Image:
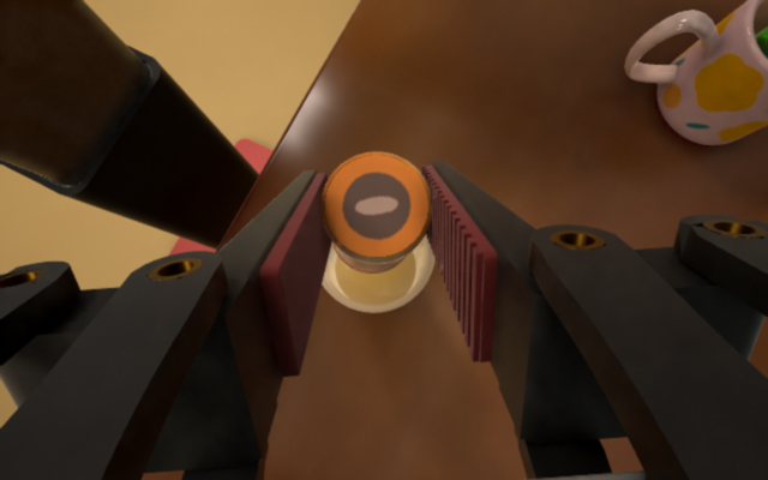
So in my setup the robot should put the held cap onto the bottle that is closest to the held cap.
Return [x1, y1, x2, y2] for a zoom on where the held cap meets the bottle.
[270, 120, 470, 320]
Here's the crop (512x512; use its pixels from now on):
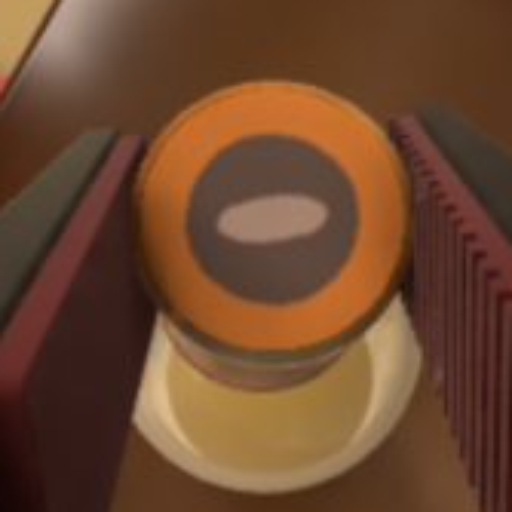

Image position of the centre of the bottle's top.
(261, 279)

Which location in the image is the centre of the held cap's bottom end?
(274, 238)

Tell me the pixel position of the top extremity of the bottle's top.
(261, 179)

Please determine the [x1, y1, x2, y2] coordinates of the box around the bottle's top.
[157, 180, 365, 383]

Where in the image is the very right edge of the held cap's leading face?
(405, 238)

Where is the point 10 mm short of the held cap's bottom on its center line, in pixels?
(273, 224)

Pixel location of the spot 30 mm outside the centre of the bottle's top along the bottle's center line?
(257, 232)

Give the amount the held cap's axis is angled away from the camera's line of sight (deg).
9°

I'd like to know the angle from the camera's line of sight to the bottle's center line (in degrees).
12°

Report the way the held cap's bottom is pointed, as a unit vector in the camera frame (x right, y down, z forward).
[0.00, 0.09, 1.00]

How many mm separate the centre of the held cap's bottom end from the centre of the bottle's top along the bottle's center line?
Can't tell exactly from nearly end-on: probably 30 to 46 mm. A look from the side would help.

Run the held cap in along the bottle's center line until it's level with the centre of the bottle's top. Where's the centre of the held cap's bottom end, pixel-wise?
(275, 290)

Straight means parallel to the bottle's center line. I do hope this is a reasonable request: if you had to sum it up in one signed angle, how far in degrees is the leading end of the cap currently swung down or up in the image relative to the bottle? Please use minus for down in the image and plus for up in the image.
+5°

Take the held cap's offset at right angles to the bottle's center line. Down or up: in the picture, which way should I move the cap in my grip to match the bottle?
up

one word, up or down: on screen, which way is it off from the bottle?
down
